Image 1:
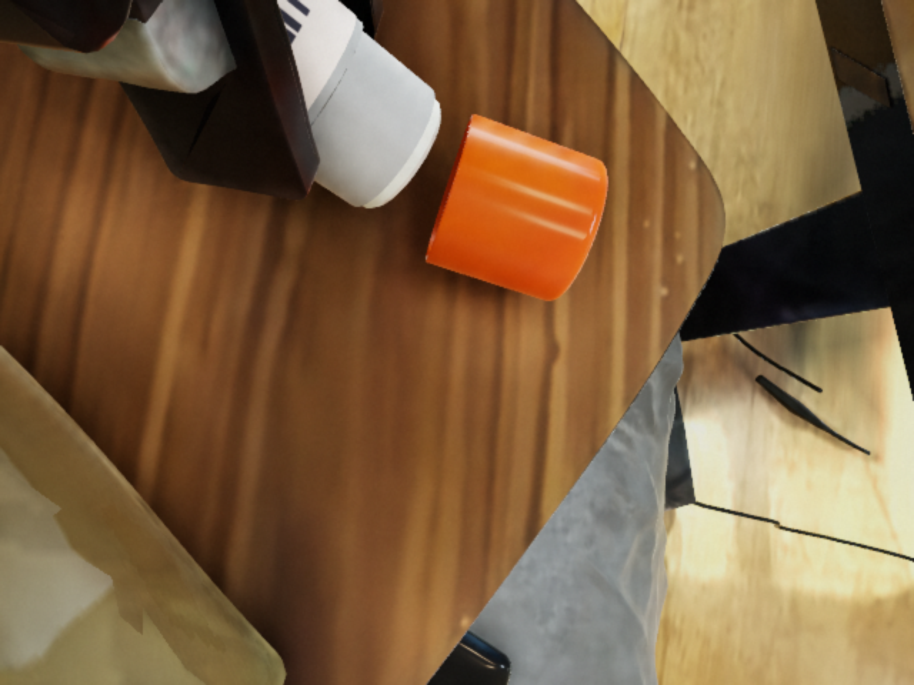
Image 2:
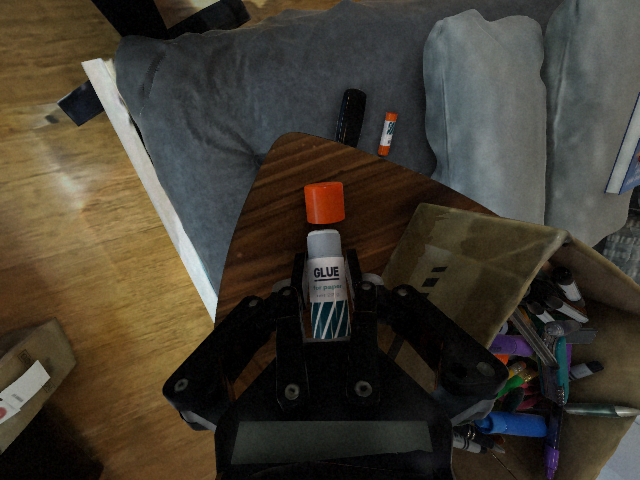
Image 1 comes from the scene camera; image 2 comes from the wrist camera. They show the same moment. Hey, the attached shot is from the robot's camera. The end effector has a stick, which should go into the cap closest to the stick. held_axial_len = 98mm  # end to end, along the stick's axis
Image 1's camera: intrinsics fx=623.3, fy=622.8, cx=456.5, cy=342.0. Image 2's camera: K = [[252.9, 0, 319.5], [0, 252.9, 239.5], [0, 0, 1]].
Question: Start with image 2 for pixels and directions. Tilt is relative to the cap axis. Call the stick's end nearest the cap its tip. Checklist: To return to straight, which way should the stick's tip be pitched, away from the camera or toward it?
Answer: The tip should be pitched 26.4° toward the camera.
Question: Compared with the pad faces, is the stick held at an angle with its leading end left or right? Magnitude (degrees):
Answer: Left, 0.6 degrees
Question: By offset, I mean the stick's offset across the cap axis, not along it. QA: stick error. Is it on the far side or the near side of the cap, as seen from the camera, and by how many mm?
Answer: Near side, 0.6 mm
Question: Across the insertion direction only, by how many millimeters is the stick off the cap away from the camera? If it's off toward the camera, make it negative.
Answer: -0.6 mm
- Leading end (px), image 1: x=404, y=157
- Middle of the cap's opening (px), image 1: x=448, y=189
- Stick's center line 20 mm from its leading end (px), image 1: x=307, y=86
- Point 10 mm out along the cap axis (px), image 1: x=394, y=171
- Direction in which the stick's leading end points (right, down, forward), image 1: [0.75, 0.43, 0.51]
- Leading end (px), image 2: x=323, y=231
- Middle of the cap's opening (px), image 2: x=326, y=219
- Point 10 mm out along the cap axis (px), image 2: x=327, y=232
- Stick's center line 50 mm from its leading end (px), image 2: x=329, y=301
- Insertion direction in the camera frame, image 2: [-0.09, -0.95, -0.31]
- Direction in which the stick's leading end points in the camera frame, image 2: [-0.08, -0.99, 0.15]
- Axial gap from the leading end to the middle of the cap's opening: 9.2 mm
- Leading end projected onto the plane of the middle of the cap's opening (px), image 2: x=321, y=219
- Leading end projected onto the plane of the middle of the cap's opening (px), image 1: x=452, y=174
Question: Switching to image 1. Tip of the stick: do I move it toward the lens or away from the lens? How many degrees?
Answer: Toward the lens, 21.1°
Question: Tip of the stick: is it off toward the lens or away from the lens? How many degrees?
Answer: Away from the lens, 21.1°
